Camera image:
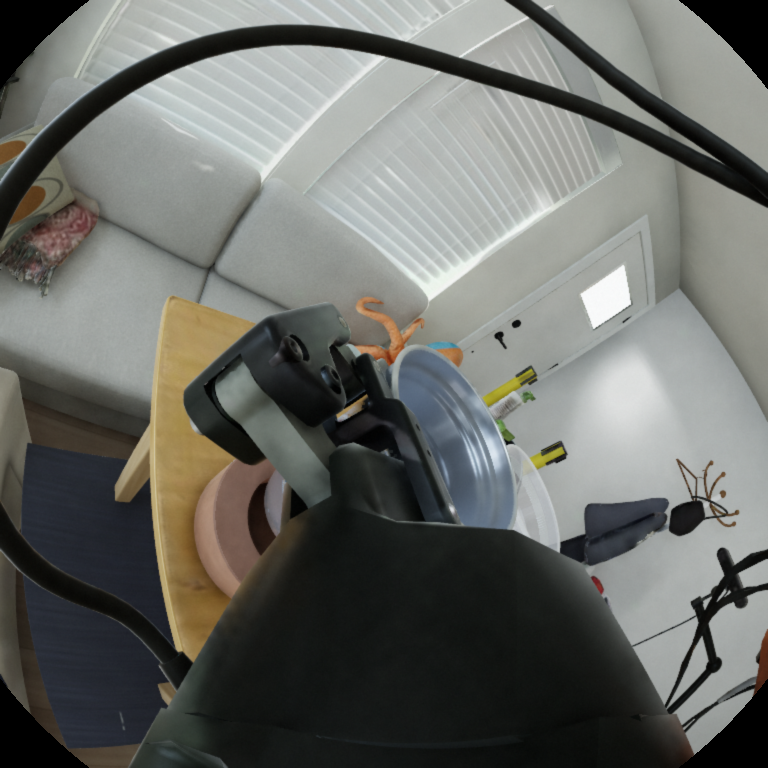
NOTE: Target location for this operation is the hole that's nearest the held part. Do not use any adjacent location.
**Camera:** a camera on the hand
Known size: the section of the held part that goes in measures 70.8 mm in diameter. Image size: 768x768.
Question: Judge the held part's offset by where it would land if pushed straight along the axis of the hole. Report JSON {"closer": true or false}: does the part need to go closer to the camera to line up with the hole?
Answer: {"closer": true}
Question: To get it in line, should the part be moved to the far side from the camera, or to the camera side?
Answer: To the camera side, 9.4 mm.
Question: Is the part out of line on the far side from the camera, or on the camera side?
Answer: On the far side from the camera, 9.4 mm.
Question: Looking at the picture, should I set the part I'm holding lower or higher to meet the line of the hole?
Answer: lower
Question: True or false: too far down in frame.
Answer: False
